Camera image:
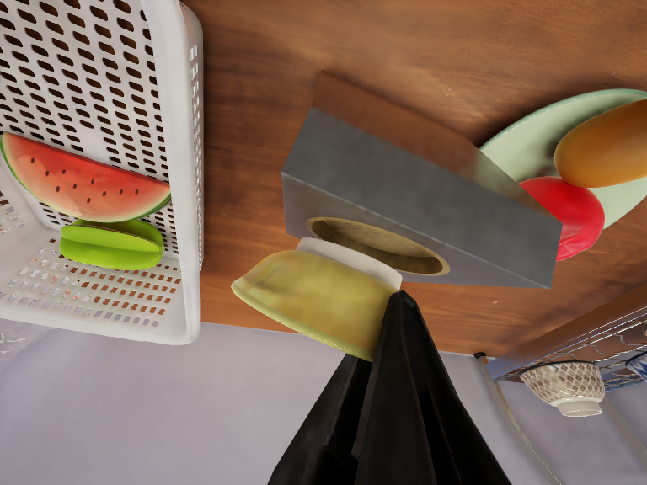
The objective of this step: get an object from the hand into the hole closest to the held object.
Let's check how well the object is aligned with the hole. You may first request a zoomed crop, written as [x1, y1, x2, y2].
[200, 80, 480, 360]
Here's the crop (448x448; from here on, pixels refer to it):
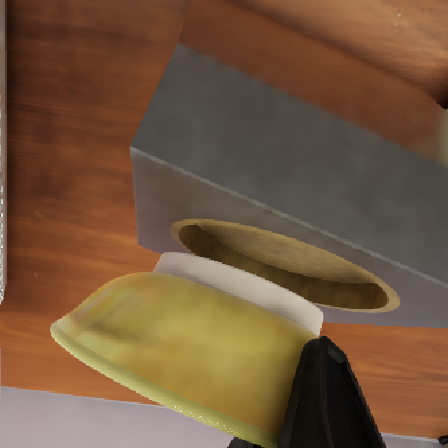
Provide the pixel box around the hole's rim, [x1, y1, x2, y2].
[178, 223, 387, 309]
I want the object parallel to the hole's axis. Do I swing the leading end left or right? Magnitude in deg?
1 degree left
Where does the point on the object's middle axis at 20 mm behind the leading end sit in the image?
(222,332)
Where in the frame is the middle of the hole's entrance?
(274,271)
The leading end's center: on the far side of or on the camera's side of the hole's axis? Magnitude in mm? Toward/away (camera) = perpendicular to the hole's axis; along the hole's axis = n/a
Unclear from this view: probably between 11.0 mm to the camera's side and 0.0 mm. A closer look or another angle would help.
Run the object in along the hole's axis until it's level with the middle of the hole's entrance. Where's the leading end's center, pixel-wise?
(249,258)
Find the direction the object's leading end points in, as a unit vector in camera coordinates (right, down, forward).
[0.37, -0.91, 0.18]
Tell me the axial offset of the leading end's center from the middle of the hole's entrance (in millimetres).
12.2
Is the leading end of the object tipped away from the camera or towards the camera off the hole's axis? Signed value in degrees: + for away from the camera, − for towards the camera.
-1
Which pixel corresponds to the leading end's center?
(239,286)
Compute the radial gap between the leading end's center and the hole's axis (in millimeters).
13.2
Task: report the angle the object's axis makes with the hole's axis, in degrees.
1
